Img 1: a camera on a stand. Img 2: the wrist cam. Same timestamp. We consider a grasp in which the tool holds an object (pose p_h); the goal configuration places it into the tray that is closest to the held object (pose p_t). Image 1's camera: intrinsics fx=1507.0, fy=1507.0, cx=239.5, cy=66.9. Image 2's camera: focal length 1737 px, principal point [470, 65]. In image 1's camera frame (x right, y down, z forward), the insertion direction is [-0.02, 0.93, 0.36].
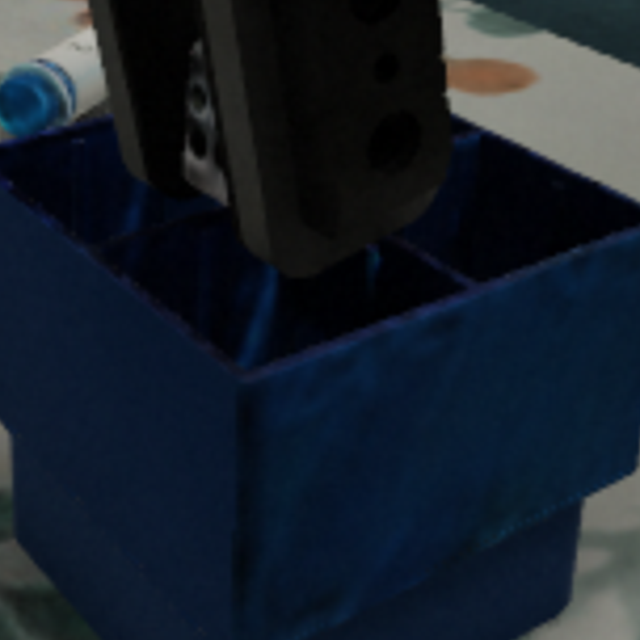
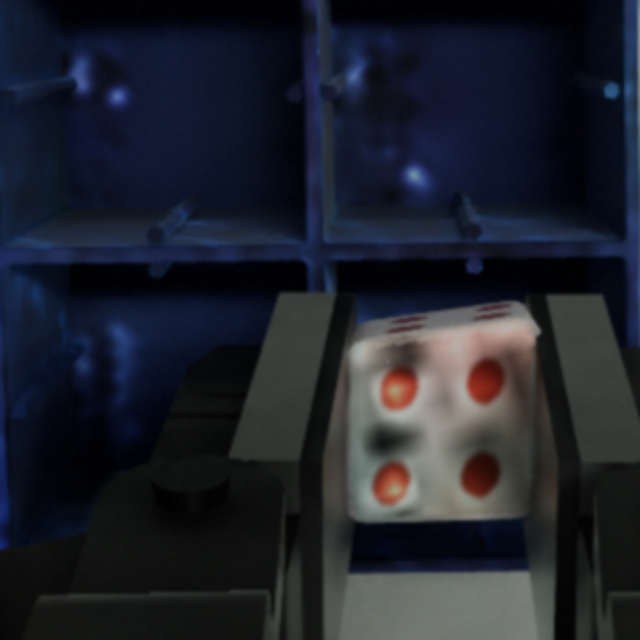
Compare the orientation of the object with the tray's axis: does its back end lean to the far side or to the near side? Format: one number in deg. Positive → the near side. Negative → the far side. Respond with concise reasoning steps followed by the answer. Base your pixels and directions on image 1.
If it were straight, the object would be seen about 64° from end-on
It's seen about 67° from end-on
Its back end leans 67 - 64 = 3° to the far side, so its leading end points to the near side
Answer: -3
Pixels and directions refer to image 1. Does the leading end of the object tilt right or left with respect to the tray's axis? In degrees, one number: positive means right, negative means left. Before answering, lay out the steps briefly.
Leading end at [282, 194]
10 mm back along its center line: [290, 107]
If it were straight, that would be at [286, 109]
The difference has a component of 3.8 px right
At about 9.42 px/mm, that's 3.8 / 9.42 = 0.4 mm
Its back end leans asin(0.4 / 10) = 2° that way, so its leading end points left
Answer: -2
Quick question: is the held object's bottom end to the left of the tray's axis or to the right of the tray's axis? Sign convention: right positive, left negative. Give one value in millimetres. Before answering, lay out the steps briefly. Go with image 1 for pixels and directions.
Leading end at [282, 194], tray at [278, 267]
Gap along the axis ≈ 6.5 mm
Pushed straight in, it lands at [280, 247]
Its miss has a component of 2.1 px right
Scale that way ≈ 9.21 px/mm
Offset = 2.1 / 9.21 = 0.2 mm
Answer: 0.2
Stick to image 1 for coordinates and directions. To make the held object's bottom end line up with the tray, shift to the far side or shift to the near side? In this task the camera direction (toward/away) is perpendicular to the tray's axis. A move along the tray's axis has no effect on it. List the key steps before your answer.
Image 1: leading end at [282, 194], tray at [278, 267]
Image 2: leading end at [441, 392], tray at [476, 408]
Let g be the gap along the axis, d the offset away from image 1's camera, and s the offset to the right in image 1
s ≈ 0.2 mm
In image 1 it looks 7.9 mm out along the axis: 0.88 g + 0.48 d = 7.9
In image 2 it looks -2.1 mm out along the axis: 0.23 g - 0.74 d - 0.64 s = -2.1
Solving: g = 6.4 mm, d = 4.7 mm
Answer: Near side
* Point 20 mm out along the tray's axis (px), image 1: [284, 95]
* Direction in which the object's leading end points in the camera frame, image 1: [-0.07, 0.95, 0.31]
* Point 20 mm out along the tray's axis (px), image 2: [487, 462]
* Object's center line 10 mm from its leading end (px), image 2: [442, 410]
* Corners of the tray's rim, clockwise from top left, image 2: [322, 260], [626, 255], [628, 555], [326, 562]
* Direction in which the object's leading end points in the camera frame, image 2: [-0.02, 0.04, 1.00]
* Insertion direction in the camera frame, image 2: [-0.04, -0.03, 1.00]
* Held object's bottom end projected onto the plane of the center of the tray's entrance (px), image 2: [439, 378]
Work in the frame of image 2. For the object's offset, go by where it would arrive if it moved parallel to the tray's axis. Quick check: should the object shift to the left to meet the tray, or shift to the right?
It should shift to the right.
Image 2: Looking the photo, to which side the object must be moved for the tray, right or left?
Right
